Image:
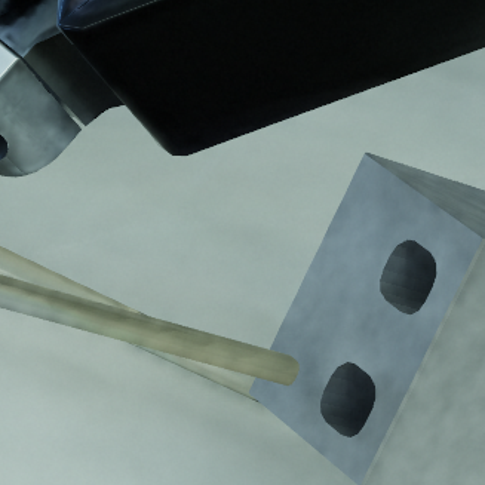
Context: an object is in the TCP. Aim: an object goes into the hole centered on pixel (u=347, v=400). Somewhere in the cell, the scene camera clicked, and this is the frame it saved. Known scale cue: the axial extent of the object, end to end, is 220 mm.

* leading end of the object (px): (287, 370)
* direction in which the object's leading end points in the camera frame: [0.73, 0.23, 0.64]
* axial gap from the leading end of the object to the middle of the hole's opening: 6 mm
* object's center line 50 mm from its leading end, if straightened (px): (29, 302)
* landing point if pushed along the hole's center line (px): (318, 378)
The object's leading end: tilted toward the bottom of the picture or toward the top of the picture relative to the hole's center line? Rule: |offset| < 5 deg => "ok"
ok
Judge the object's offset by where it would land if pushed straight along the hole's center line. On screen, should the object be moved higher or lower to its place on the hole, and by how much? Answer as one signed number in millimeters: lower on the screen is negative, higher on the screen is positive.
-2 mm
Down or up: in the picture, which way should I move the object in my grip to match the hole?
down
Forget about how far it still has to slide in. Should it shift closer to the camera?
Yes
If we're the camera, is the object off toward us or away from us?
away from us
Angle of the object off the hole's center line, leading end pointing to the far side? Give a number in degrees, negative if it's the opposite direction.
-0.7
